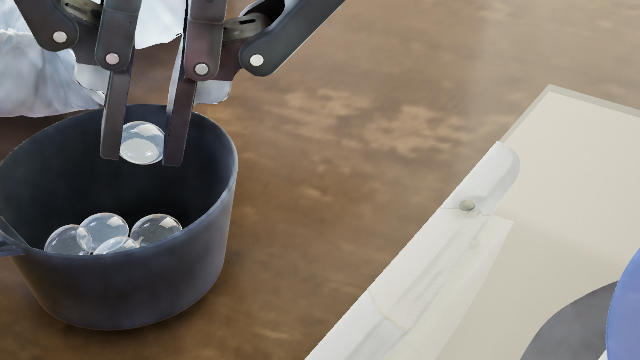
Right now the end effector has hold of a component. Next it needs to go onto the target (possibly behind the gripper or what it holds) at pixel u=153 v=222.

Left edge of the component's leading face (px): [114, 150]
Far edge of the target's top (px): [152, 212]
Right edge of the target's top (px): [169, 219]
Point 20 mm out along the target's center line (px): [145, 178]
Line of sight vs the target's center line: 53.1 degrees
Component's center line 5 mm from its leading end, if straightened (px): [137, 138]
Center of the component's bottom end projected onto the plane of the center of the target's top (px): [154, 222]

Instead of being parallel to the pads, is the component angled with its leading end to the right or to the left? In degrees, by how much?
0.0 degrees

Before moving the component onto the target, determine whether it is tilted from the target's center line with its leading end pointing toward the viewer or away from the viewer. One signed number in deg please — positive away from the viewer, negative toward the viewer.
8.3

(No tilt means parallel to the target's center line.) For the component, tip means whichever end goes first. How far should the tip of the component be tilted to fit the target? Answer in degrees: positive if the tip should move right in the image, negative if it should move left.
+15.3°

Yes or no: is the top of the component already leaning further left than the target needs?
no
